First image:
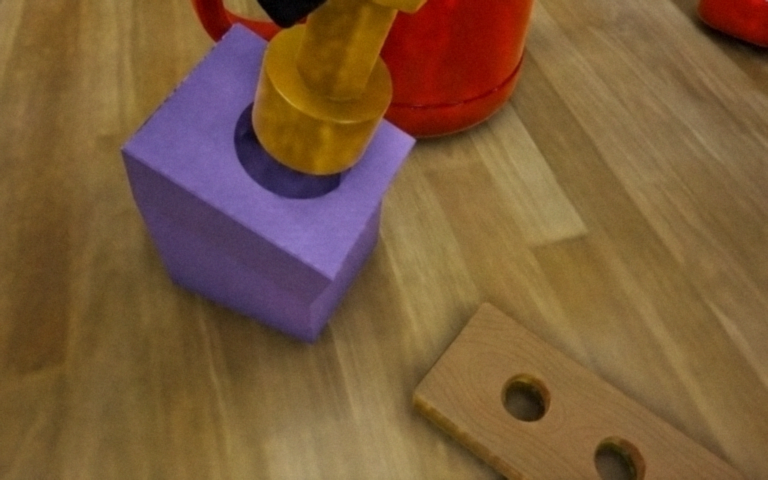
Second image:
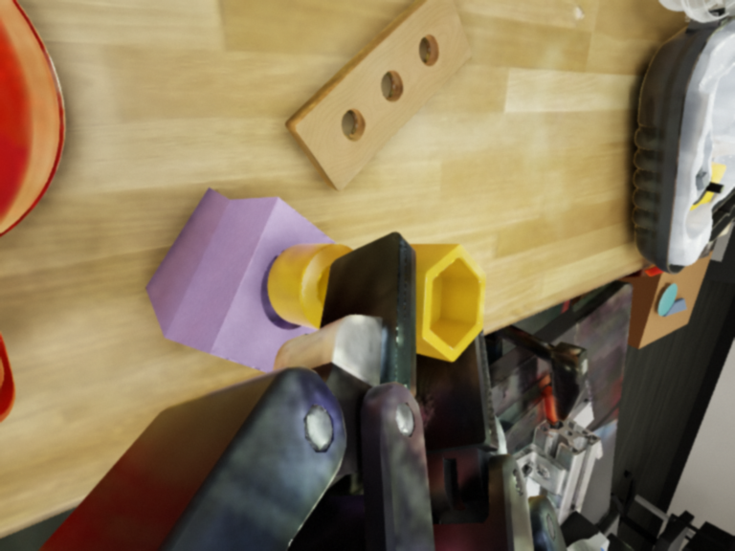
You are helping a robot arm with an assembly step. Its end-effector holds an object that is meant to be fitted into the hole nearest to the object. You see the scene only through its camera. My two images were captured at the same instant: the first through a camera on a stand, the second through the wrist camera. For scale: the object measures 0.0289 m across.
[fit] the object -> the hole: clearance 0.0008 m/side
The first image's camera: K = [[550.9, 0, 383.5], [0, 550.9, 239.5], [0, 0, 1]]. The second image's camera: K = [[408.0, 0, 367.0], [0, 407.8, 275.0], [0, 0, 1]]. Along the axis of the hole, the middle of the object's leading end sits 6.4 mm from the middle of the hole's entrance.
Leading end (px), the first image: (311, 127)
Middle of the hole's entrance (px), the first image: (296, 143)
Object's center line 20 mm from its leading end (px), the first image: (331, 69)
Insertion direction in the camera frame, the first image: [-0.31, 0.31, 0.90]
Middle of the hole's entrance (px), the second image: (294, 288)
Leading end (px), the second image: (302, 283)
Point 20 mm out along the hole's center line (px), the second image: (333, 294)
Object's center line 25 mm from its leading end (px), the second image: (347, 289)
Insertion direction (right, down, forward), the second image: [-0.79, -0.08, 0.61]
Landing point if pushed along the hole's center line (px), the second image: (290, 282)
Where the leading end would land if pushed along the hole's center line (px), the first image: (306, 139)

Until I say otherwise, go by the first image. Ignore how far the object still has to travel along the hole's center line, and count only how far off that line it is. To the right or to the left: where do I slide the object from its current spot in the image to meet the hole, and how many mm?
To the left, 2 mm

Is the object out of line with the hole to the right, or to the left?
right

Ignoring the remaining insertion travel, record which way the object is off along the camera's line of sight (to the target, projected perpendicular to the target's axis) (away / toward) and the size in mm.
Away, 2 mm

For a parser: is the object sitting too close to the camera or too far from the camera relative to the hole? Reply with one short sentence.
It is too far from the camera.

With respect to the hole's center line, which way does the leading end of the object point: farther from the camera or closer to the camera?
Closer

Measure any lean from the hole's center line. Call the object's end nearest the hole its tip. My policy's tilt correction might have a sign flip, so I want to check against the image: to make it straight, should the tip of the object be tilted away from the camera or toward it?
The tip should be tilted away from the camera.

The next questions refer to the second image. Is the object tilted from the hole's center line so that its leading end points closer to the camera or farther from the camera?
Farther

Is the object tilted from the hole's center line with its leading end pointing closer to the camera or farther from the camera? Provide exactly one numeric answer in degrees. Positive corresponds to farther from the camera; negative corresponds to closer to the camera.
9

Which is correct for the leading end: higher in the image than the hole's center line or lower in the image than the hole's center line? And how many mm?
2 mm higher

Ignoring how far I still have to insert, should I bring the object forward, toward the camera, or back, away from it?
I should bring it back.
